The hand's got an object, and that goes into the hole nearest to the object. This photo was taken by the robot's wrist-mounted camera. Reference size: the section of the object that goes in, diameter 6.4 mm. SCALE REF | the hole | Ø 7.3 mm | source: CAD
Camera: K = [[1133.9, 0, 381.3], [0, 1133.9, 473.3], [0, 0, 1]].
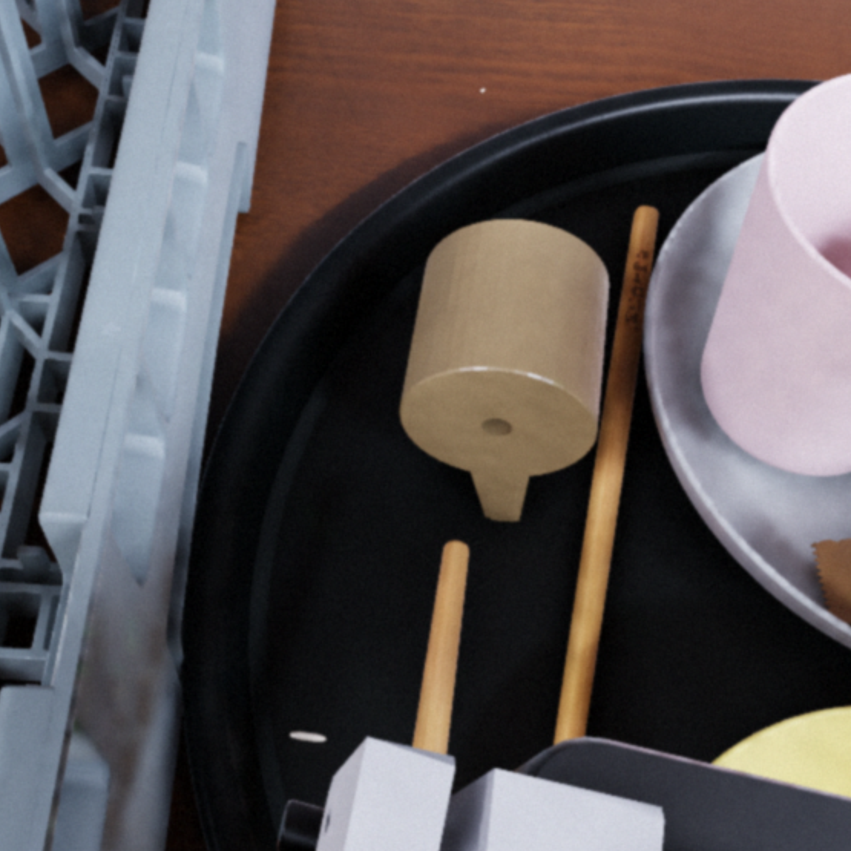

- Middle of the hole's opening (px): [496, 427]
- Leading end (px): [456, 545]
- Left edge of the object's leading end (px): [444, 543]
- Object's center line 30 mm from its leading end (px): [440, 668]
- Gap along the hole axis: 33.0 mm
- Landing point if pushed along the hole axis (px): [475, 418]
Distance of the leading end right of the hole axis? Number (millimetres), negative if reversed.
-5.2
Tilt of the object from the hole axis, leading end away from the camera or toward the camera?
Away
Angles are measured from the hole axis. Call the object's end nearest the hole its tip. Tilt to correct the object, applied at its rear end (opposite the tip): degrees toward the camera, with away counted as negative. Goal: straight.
-7°
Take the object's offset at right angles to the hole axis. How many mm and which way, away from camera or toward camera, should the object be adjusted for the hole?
2.3 mm away from the camera.
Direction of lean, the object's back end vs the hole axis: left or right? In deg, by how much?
Right, 1°
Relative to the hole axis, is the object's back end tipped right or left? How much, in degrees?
Right, 1°
